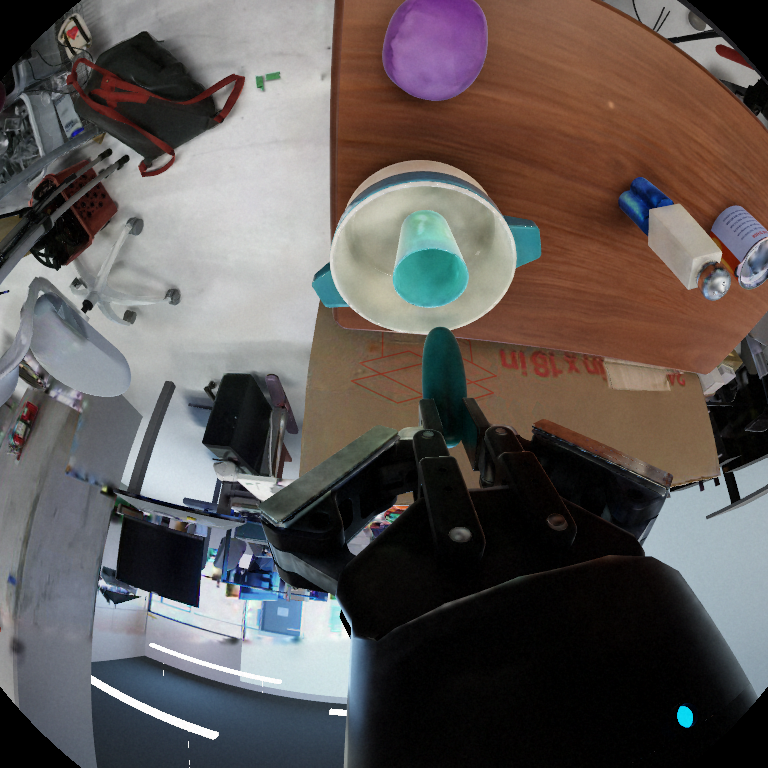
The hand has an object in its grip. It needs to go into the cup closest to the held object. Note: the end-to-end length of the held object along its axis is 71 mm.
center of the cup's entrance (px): [430, 279]
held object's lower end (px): [439, 329]
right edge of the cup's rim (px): [467, 276]
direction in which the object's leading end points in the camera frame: [0.02, -0.91, 0.42]
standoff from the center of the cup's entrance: 33 mm
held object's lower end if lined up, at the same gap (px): [434, 315]
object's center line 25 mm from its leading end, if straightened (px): [443, 362]
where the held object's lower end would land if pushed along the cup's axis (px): [435, 293]
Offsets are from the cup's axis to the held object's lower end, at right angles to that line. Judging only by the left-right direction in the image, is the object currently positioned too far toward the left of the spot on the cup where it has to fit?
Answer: No
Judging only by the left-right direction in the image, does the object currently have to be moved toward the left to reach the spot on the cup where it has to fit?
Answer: Yes
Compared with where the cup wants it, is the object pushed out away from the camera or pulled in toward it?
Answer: Pushed out
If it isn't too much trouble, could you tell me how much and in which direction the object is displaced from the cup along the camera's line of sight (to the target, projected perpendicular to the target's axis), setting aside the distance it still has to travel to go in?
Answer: 12 mm away from the camera
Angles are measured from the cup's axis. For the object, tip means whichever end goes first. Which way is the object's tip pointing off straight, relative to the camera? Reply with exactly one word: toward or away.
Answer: toward
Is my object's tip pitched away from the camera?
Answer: No.
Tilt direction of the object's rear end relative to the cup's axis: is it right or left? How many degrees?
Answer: 1 deg left
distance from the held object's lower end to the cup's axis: 12 mm
